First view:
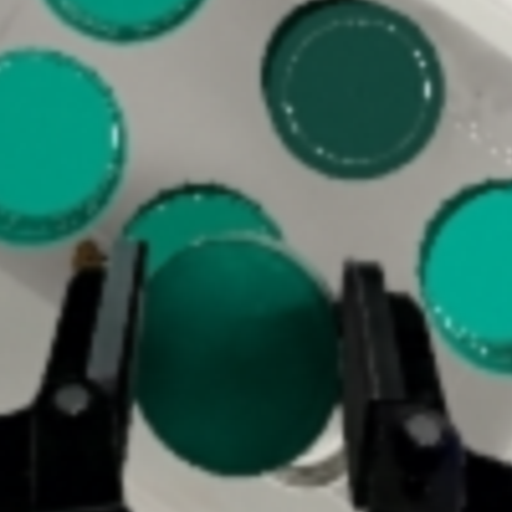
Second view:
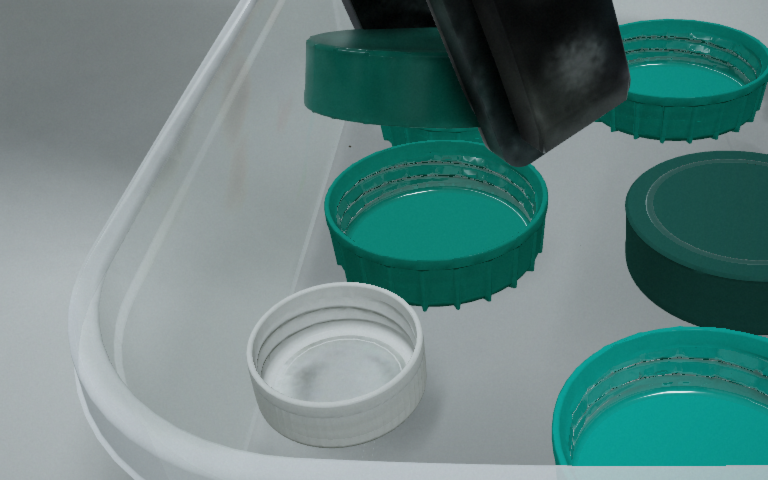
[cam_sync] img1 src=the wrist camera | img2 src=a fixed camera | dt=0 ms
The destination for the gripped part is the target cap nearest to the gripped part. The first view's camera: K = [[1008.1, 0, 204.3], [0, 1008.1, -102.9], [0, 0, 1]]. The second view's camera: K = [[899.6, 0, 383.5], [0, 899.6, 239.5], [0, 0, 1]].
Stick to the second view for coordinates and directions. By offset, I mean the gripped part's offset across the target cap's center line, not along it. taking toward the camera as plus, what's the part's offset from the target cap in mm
+8 mm
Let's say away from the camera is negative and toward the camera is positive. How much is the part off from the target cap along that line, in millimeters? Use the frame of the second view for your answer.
+8 mm
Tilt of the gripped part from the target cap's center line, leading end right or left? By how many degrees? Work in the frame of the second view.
5° left
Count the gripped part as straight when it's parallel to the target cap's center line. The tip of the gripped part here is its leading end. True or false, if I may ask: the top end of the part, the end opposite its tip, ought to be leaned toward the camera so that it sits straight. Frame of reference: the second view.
True
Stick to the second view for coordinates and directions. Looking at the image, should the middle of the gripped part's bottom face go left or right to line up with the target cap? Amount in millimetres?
1 mm left
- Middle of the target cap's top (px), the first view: [200, 285]
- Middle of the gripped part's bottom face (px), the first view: [241, 345]
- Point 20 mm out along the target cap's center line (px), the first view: [203, 324]
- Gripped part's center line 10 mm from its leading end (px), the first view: [232, 355]
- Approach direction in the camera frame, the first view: [-0.04, 0.01, 1.00]
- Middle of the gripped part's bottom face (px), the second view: [433, 103]
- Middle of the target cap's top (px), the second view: [434, 193]
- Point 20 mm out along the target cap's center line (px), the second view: [427, 95]
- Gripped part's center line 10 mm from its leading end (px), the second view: [434, 41]
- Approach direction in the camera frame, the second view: [0.09, 0.81, 0.58]
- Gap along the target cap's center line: 22 mm
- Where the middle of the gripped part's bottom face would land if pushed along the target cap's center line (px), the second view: [440, 216]
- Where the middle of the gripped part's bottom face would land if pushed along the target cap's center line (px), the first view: [233, 299]
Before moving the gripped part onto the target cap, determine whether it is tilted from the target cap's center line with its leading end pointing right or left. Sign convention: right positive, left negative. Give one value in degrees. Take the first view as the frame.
11
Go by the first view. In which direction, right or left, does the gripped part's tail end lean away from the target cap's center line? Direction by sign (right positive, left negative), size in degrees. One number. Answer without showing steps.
-11
